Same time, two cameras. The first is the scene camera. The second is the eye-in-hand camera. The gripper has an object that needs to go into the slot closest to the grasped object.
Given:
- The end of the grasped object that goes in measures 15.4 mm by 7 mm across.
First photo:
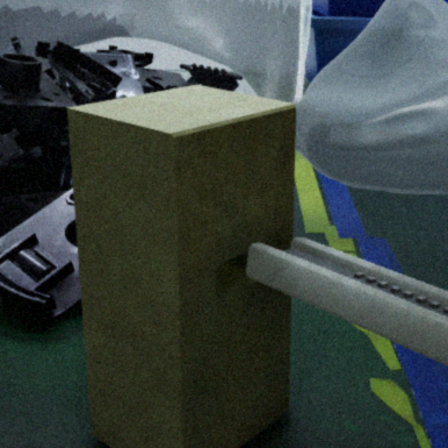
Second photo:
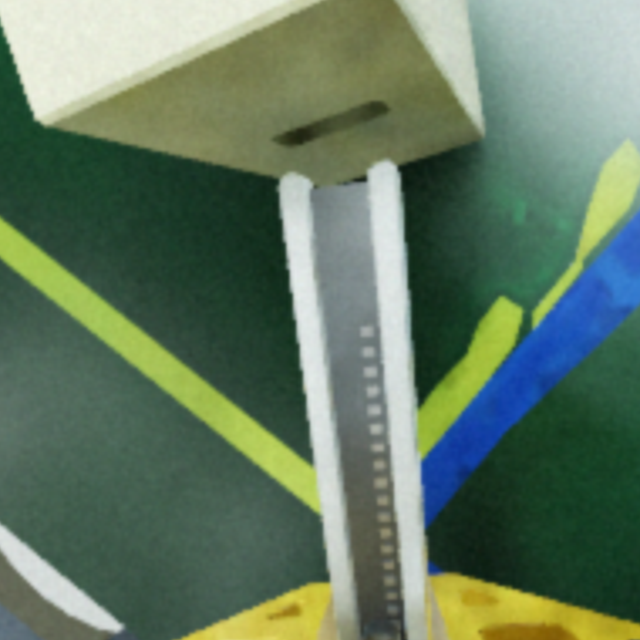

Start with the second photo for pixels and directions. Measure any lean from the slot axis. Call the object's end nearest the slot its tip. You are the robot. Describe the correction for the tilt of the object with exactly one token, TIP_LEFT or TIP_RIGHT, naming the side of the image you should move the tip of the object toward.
TIP_LEFT
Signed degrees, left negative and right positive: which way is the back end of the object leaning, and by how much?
-7°
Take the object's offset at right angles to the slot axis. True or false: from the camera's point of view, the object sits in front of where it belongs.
True
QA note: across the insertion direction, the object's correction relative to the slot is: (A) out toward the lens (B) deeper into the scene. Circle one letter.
B
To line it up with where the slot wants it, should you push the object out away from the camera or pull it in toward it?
Push out
